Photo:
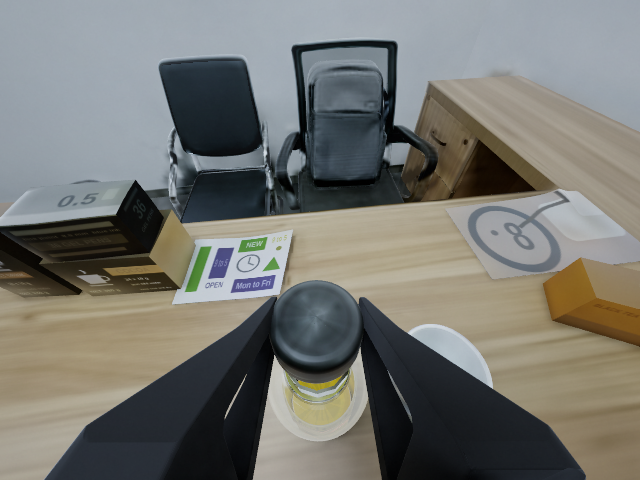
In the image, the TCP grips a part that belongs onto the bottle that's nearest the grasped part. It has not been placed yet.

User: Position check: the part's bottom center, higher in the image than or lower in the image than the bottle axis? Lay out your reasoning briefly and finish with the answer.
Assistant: Bottom at (316, 334), bottle at (317, 353)
Gap along the axis ≈ 19.8 mm
Pushed straight on, it lands at (317, 346)
Its miss has a component of 7.5 px up in the image
Scale that way ≈ 1.99 px/mm
Offset = 7.5 / 1.99 = 3.8 mm
=> higher

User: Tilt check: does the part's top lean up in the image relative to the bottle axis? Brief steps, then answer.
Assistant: Bottom at (316, 334)
10 mm back along its center line: (316, 324)
If it were straight, that would be at (315, 327)
The difference has a component of 2.1 px up in the image
At about 2.24 px/mm, that's 2.1 / 2.24 = 0.9 mm
Its top leans asin(0.9 / 10) = 5° that way, so its bottom points down in the image
=> yes

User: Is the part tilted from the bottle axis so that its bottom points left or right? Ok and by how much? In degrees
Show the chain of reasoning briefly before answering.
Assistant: Bottom at (316, 334)
10 mm back along its center line: (316, 324)
If it were straight, that would be at (315, 327)
The difference has a component of 0.4 px right
At about 2.23 px/mm, that's 0.4 / 2.23 = 0.2 mm
Its top leans asin(0.2 / 10) = 1° that way, so its bottom points left
=> left, 1°
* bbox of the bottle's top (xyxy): [284, 321, 351, 393]
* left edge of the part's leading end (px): (272, 334)
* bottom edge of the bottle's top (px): (317, 393)
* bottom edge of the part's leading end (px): (315, 384)
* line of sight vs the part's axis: 23°
